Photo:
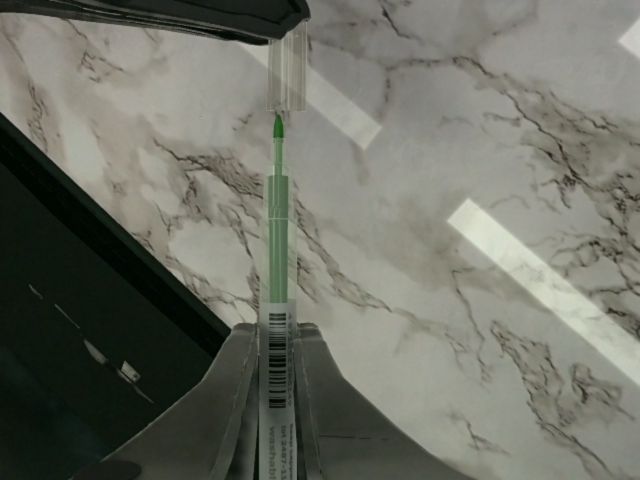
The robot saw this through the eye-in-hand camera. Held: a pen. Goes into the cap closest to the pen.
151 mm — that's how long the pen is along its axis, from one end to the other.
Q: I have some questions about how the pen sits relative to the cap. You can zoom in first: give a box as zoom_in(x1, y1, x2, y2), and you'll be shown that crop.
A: zoom_in(210, 90, 330, 210)
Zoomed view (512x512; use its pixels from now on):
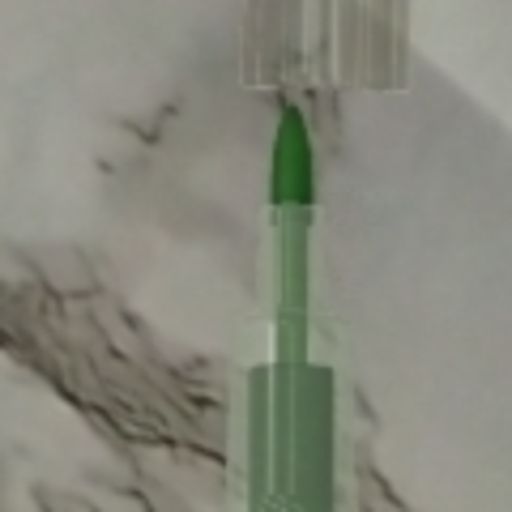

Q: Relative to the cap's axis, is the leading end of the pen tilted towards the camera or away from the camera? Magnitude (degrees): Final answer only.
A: 10.5° away

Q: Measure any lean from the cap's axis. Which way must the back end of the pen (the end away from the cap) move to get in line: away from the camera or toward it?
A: Away from the camera

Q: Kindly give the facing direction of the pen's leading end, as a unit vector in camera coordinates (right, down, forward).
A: [0.00, -1.00, -0.03]

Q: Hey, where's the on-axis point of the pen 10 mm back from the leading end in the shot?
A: (292, 269)

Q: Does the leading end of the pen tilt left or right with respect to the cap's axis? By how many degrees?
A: 0.8° left

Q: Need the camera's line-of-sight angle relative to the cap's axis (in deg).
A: 89.4

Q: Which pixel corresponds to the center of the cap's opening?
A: (326, 88)

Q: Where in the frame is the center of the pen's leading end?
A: (292, 103)

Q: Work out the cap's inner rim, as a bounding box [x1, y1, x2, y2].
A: [257, 85, 394, 90]

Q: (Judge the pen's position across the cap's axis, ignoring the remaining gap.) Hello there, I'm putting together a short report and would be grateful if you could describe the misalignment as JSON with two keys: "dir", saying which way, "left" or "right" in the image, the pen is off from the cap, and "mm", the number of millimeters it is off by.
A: {"dir": "left", "mm": 2}

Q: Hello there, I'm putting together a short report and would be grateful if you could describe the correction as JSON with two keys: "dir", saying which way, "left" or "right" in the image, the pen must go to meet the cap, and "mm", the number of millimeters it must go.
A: {"dir": "right", "mm": 2}

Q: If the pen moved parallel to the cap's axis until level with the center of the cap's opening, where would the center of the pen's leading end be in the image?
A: (292, 86)
